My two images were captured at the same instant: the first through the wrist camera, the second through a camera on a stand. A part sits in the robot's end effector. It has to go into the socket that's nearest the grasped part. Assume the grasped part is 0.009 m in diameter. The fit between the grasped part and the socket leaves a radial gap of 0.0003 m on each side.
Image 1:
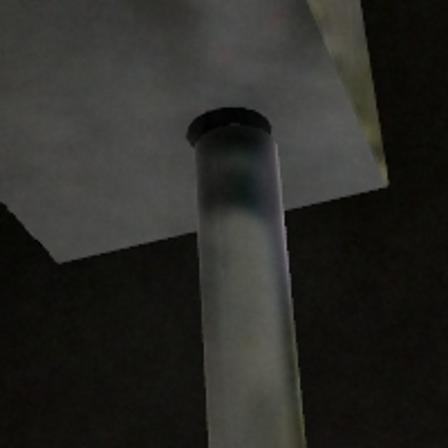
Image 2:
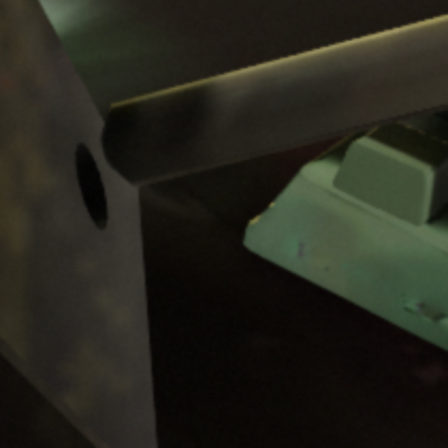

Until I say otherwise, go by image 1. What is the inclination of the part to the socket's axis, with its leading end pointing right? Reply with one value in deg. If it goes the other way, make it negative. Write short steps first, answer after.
Leading end at [234, 135]
30 mm back along its center line: [252, 382]
If it were straight, that would be at [253, 382]
The difference has a component of 1.5 px left
At about 10.23 px/mm, that's 1.5 / 10.23 = 0.1 mm
Its tail end leans asin(0.1 / 30) = 0° that way
So: 0
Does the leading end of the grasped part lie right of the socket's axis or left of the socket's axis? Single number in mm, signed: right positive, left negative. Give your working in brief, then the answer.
Leading end at [234, 135], socket at [229, 133]
Gap along the axis ≈ 3.1 mm
Pushed straight in, it lands at [232, 113]
Its miss has a component of 4.7 px right
Scale that way ≈ 8.87 px/mm
Offset = 4.7 / 8.87 = 0.5 mm
So: 0.5
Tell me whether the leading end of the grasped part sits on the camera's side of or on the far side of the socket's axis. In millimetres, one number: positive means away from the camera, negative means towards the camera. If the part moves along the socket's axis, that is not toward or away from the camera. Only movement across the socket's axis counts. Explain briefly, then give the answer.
Image 1: leading end at [234, 135], socket at [229, 133]
Image 2: leading end at [107, 149], socket at [92, 186]
Let g be the gap along the axis, d the offset away from image 1's camera, and s the offset to the right in image 1
s ≈ 0.5 mm
In image 1 it looks 0.3 mm out along the axis: 0.81 g + 0.59 d = 0.3
In image 2 it looks -3.4 mm across the axis (down is positive): 0.84 d - 0.54 s = -3.4
Solving: g = 3.1 mm, d = -3.7 mm
So: -3.7
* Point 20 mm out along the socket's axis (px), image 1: [241, 285]
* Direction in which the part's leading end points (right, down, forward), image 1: [-0.06, -0.84, 0.54]
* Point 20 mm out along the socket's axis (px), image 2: [269, 142]
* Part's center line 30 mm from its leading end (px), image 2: [385, 78]
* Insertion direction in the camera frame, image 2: [-0.96, 0.22, 0.14]
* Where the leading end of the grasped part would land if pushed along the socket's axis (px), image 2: [80, 156]
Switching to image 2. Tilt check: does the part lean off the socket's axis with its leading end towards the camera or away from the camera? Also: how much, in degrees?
0°
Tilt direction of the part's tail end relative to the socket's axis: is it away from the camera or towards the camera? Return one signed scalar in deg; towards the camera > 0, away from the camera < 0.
0
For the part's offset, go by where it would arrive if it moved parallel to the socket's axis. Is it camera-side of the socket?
Yes.
